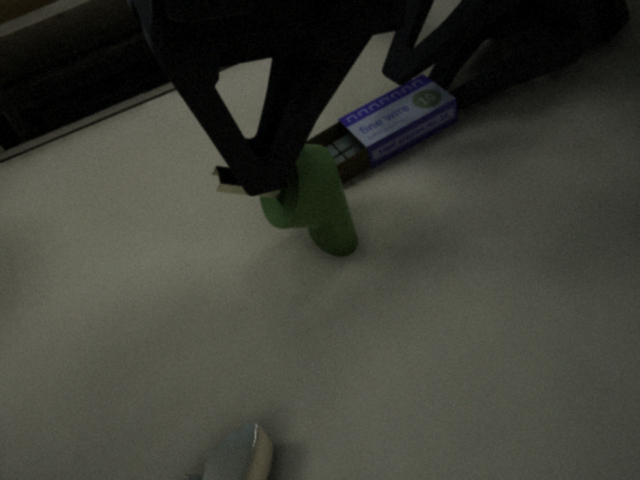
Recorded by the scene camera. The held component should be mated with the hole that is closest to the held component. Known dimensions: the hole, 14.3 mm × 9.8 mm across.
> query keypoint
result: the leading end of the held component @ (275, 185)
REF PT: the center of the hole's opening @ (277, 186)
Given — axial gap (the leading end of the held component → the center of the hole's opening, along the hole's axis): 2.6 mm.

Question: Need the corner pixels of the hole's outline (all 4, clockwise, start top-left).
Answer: (273, 166), (288, 185), (282, 206), (267, 187)
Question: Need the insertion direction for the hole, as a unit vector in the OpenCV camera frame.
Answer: [0.84, -0.05, 0.53]
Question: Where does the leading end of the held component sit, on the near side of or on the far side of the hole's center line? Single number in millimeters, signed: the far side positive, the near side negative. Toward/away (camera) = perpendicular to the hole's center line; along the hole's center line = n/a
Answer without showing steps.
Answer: -2.9
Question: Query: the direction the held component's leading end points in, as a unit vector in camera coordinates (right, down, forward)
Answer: [0.84, 0.06, 0.53]
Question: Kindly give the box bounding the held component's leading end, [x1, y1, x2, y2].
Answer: [270, 173, 280, 198]
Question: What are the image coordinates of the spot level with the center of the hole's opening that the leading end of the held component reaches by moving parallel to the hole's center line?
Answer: (281, 185)
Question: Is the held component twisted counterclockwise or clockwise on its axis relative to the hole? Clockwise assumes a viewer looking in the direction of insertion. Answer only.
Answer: Clockwise
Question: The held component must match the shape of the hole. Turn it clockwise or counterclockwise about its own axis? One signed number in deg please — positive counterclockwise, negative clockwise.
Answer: 17
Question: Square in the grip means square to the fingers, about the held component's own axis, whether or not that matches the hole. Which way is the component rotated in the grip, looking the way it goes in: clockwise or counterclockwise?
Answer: clockwise
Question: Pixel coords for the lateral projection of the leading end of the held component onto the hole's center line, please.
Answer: (272, 186)
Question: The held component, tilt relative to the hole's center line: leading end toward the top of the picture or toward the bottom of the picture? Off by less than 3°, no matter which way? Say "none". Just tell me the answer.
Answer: Down
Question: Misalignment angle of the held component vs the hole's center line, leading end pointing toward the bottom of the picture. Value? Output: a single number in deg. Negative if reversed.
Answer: 6
